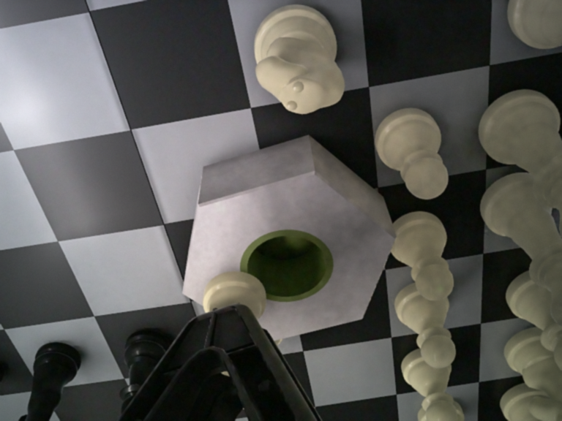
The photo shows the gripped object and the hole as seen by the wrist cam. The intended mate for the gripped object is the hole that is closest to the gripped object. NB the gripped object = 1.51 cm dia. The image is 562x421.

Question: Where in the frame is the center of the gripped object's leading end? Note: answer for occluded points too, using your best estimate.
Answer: (234, 294)

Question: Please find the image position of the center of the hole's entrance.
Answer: (286, 267)

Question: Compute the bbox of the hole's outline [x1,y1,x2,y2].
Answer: [247, 235, 326, 296]

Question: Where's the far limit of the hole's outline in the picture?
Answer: (286, 296)

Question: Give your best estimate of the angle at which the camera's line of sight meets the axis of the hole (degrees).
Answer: 40°

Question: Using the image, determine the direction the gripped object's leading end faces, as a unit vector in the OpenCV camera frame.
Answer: [-0.04, -0.56, 0.83]

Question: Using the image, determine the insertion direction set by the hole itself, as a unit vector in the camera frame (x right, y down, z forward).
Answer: [-0.04, -0.56, 0.83]

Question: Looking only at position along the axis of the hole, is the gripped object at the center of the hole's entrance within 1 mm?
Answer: Yes

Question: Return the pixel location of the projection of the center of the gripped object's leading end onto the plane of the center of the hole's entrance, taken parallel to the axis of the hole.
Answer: (234, 294)

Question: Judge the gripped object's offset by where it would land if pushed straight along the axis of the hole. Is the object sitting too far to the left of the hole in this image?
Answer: Yes

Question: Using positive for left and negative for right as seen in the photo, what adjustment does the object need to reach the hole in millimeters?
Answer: -12.6 mm

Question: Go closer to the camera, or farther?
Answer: Closer.

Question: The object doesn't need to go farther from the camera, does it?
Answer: No, it doesn't.
